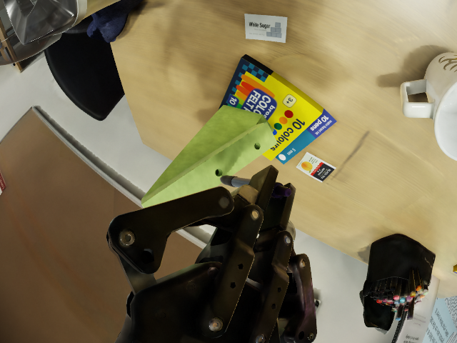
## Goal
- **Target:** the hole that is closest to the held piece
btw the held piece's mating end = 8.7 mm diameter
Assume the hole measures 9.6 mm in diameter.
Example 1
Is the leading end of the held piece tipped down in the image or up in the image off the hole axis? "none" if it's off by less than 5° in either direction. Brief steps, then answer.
Leading end at [221, 178]
50 mm back along its center line: [235, 181]
If it were straight, that would be at [239, 183]
The difference has a component of 0.6 px up in the image
At about 1.0 px/mm, that's 0.6 / 1.0 = 0.6 mm
Its tail end leans asin(0.6 / 50) = 1° that way, so its leading end points down in the image
Final answer: none

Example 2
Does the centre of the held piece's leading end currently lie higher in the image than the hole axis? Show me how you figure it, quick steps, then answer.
Leading end at [221, 178], hole at [218, 172]
Gap along the axis ≈ 2.4 mm
Pushed straight in, it lands at [220, 178]
Its miss has a component of 5.8 px down in the image
Scale that way ≈ 0.81 px/mm
Offset = 5.8 / 0.81 = 7.2 mm
Final answer: No

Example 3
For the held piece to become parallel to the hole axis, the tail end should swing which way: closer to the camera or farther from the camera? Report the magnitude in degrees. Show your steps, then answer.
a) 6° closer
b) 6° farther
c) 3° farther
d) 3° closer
If it were straight, the held piece would be seen about 22° from end-on
It's seen about 16° from end-on
Its tail end leans 22 - 16 = 6° closer to the camera, so its leading end points farther from the camera
Final answer: b

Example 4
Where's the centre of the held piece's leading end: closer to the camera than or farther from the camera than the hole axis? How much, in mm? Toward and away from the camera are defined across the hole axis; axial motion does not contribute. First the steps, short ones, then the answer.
Leading end at [221, 178], hole at [218, 172]
Gap along the axis ≈ 2.4 mm
Pushed straight in, it lands at [220, 178]
Its miss has a component of 2.8 px farther from the camera
Scale that way ≈ 0.75 px/mm
Offset = 2.8 / 0.75 = 3.7 mm
Final answer: 3.7 mm farther

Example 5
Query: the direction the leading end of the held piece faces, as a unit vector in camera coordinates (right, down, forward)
[-0.31, -0.02, 0.95]
